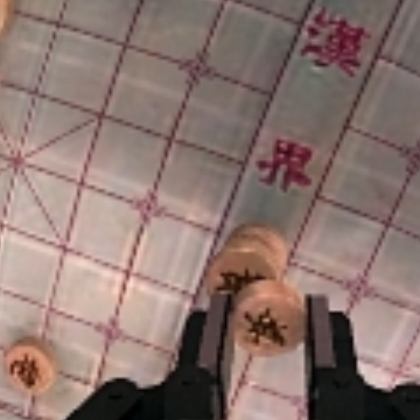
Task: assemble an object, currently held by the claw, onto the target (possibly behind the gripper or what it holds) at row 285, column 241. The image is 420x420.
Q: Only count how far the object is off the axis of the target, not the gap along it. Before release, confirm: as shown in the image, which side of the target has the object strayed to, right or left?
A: Right
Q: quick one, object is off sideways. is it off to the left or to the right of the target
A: to the right
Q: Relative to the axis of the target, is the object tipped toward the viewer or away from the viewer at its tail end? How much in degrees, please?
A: Unclear from this view: probably between 7° toward and 22° away. A closer look or another angle would help.
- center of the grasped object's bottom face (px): (269, 309)
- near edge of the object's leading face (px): (279, 278)
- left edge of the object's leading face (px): (232, 301)
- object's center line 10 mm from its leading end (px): (268, 328)
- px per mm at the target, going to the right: 3.0
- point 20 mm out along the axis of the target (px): (233, 307)
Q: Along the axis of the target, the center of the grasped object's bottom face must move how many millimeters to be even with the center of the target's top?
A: Unclear at this size: about 0 to 17 mm. A closer look would help.
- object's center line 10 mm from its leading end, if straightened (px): (266, 321)
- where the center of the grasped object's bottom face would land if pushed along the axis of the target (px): (270, 303)
